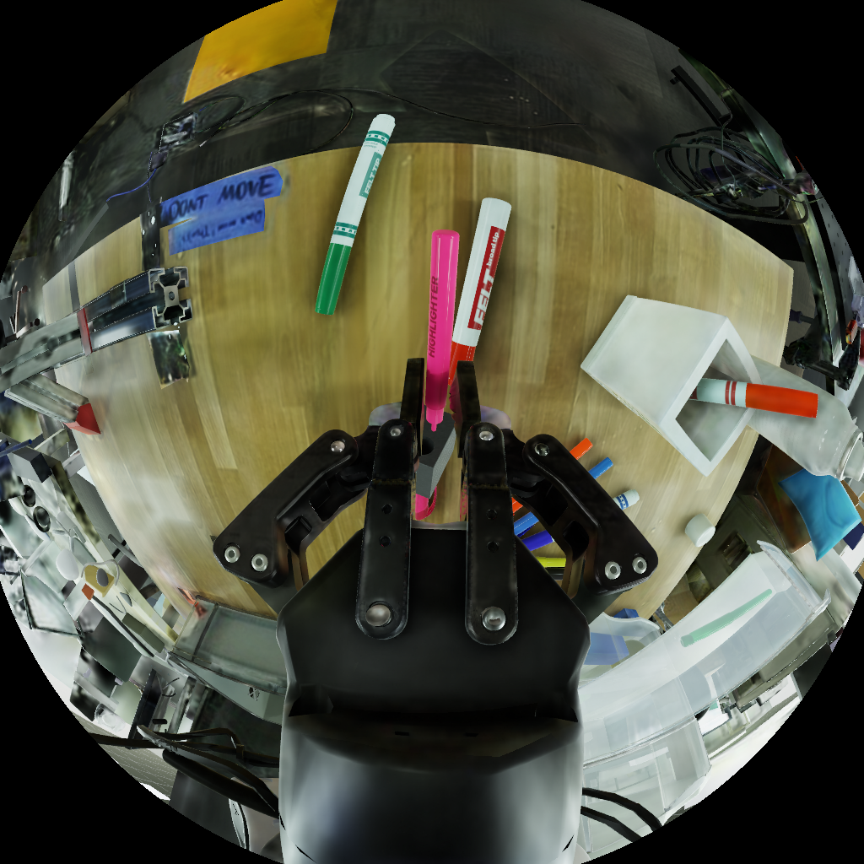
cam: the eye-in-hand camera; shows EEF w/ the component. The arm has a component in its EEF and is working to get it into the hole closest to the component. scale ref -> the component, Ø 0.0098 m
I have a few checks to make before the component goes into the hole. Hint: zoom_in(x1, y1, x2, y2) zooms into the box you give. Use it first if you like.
zoom_in(390, 380, 490, 480)
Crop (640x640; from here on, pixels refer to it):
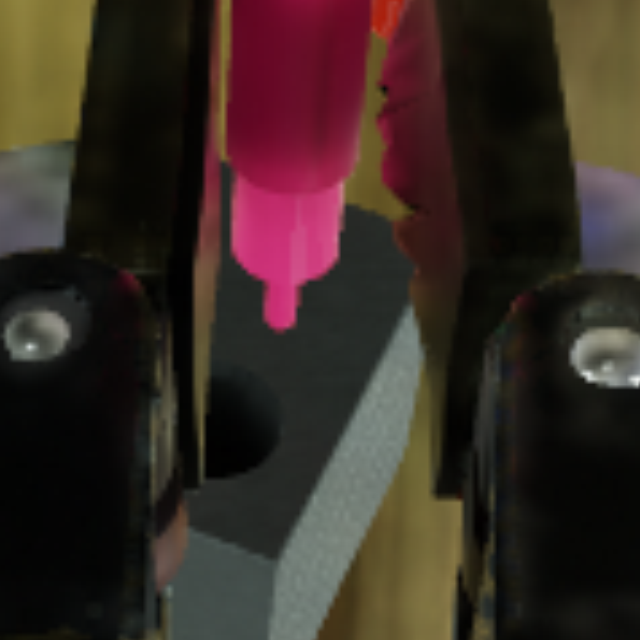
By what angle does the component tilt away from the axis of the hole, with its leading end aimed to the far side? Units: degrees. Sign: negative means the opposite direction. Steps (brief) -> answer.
If it were straight, the component would be seen about 41° from end-on
It's seen about 40° from end-on
Its back end leans 41 - 40 = 1° to the near side, so its leading end points to the far side
Answer: 1
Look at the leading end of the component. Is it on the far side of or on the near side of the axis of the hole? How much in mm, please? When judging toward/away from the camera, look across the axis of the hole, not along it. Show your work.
Leading end at [280, 324], hole at [209, 418]
Gap along the axis ≈ 10.5 mm
Pushed straight in, it lands at [272, 405]
Its miss has a component of 18.0 px to the far side
Scale that way ≈ 9.38 px/mm
Offset = 18.0 / 9.38 = 1.9 mm
Answer: 1.9 mm to the far side
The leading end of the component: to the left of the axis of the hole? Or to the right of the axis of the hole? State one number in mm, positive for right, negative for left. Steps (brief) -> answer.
Leading end at [280, 324], hole at [209, 418]
Gap along the axis ≈ 10.5 mm
Pushed straight in, it lands at [272, 405]
Its miss has a component of 61.7 px right
Scale that way ≈ 11.91 px/mm
Offset = 61.7 / 11.91 = 5.2 mm
Answer: 5.2
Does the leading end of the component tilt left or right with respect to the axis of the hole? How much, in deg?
1° right
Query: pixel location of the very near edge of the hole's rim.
[203, 478]
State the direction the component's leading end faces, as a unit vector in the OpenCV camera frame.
[-0.04, 0.64, 0.77]
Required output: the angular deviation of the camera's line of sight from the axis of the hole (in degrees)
38
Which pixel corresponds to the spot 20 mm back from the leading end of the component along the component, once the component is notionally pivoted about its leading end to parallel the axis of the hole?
[298, 146]
